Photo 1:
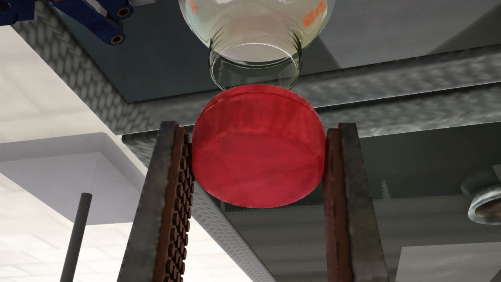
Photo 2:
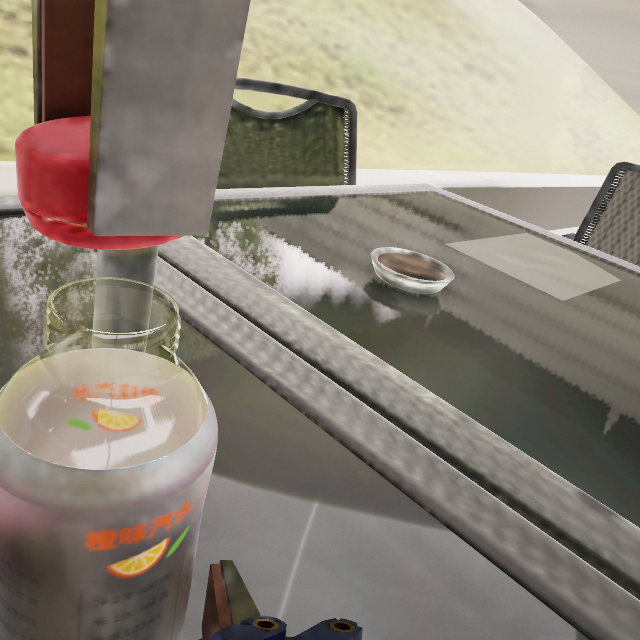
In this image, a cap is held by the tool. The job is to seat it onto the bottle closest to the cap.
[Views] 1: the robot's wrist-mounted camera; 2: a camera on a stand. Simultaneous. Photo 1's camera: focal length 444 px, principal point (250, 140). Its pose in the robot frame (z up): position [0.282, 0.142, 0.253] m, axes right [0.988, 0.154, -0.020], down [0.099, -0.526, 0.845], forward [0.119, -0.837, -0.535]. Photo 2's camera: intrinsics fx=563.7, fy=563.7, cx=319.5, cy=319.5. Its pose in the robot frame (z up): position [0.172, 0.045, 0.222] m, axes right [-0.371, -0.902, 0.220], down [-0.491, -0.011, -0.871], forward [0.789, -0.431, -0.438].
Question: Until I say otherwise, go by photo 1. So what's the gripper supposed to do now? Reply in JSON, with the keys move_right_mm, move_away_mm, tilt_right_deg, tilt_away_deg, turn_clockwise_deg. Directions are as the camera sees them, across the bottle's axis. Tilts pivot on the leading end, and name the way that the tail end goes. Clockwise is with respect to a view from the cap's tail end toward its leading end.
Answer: {"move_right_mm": -1.6, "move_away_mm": -0.2, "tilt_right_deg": 1, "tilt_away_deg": 9, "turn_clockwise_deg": 0}
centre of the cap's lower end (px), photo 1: (259, 127)
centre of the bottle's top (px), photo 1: (255, 73)
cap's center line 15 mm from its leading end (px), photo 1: (257, 166)
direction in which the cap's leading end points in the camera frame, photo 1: [0.04, -0.75, 0.66]
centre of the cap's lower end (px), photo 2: (120, 216)
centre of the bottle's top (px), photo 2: (115, 303)
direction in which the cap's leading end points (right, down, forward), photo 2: [-0.10, 0.84, 0.54]
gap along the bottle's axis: 2.15 cm
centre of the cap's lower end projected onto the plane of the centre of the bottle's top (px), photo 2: (114, 300)
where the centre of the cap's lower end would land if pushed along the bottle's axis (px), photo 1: (259, 73)
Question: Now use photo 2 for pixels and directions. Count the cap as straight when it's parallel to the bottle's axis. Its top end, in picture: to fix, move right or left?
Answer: right
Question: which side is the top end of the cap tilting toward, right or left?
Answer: left
